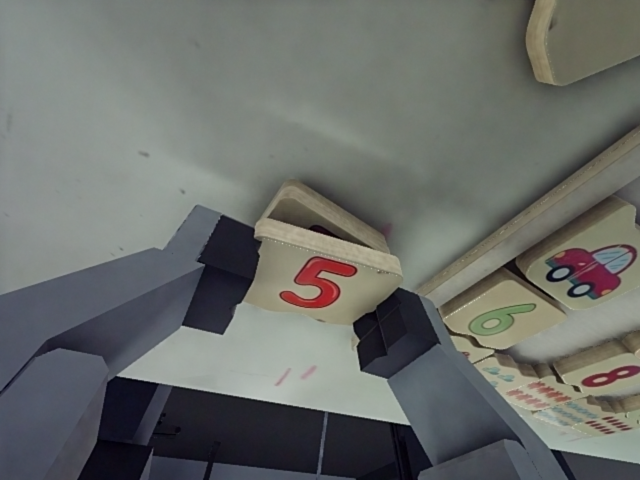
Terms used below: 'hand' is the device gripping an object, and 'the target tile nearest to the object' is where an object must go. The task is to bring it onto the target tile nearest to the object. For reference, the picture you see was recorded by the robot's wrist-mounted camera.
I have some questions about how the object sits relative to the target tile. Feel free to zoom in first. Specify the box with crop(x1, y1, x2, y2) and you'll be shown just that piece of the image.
crop(200, 30, 500, 330)
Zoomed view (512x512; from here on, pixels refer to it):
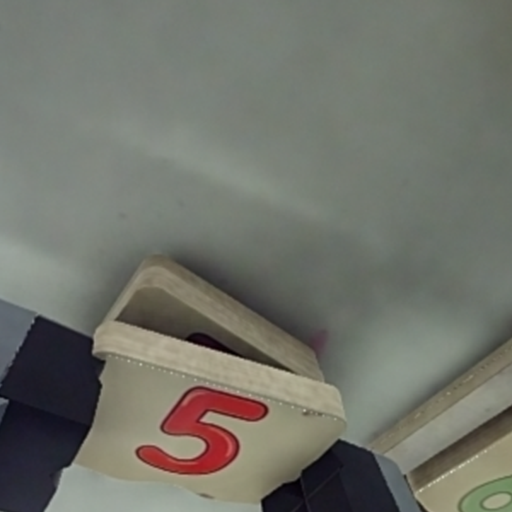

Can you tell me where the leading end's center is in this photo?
x=196, y=414

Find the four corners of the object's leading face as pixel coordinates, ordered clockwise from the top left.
x=99, y=314, x=347, y=389, x=261, y=481, x=68, y=436

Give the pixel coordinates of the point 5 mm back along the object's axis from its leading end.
x=194, y=441

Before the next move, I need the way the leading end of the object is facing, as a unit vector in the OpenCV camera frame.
[0.05, -0.70, 0.71]

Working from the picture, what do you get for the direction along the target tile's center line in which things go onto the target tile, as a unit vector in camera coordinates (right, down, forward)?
[0.02, -0.62, 0.79]

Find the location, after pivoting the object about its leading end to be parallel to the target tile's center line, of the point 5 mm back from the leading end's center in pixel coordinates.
x=195, y=439

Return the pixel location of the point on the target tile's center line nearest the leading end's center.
x=193, y=414

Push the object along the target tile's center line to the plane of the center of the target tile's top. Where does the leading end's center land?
x=197, y=401

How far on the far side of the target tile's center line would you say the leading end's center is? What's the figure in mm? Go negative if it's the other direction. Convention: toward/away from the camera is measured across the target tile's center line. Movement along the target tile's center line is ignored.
0

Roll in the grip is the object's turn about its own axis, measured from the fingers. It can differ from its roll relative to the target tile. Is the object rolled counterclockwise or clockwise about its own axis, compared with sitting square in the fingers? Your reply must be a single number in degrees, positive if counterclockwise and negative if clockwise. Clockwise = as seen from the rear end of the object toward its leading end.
9

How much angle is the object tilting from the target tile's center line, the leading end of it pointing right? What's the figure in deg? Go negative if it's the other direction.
1

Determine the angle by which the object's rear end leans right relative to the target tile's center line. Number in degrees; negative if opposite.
-1

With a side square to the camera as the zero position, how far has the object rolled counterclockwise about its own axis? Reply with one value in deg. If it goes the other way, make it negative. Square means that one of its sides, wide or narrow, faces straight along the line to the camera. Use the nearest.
-17

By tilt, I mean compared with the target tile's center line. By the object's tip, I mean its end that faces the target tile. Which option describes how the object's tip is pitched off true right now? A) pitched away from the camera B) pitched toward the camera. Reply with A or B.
B

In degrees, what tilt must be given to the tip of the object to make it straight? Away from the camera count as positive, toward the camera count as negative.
+7°

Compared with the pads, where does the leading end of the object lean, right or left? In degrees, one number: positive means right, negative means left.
0

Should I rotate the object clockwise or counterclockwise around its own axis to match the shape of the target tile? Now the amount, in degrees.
16° clockwise

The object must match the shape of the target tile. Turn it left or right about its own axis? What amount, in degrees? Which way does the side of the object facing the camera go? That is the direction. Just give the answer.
16° right

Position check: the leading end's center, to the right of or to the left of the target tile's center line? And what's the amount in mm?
0 mm

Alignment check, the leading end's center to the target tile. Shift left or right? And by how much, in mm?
0 mm
